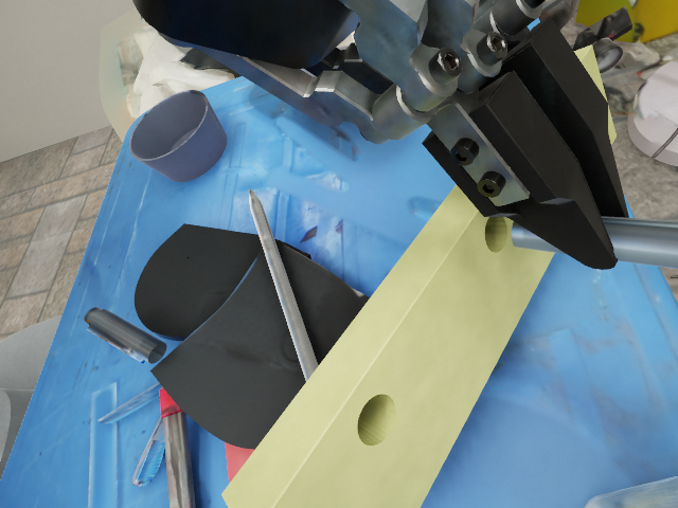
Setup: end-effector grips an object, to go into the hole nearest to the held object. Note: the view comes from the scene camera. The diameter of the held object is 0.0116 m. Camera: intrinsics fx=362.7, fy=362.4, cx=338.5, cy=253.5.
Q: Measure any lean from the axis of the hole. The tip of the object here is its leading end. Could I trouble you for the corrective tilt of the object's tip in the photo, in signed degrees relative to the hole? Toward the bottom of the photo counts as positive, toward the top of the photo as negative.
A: +7°
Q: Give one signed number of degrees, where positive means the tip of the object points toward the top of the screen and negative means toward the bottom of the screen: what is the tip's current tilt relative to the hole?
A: 7
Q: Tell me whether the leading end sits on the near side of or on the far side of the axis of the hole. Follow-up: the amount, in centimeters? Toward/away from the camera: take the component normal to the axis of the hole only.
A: 0.40 cm to the near side
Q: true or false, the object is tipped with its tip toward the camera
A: true
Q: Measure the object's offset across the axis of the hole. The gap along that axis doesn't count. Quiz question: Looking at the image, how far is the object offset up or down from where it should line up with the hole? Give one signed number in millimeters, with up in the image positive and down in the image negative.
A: +1.1 mm
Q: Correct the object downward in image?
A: Yes
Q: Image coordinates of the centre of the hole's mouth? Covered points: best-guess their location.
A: [496, 232]
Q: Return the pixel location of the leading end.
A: [519, 229]
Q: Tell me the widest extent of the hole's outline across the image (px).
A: 39
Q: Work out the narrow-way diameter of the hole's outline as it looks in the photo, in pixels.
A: 22
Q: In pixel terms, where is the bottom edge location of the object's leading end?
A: [517, 247]
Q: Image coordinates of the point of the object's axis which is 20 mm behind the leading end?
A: [593, 236]
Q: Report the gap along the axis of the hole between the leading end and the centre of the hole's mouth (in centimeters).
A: 1.05
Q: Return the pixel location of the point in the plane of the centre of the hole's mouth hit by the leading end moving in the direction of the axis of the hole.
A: [489, 229]
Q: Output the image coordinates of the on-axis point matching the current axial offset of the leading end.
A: [526, 232]
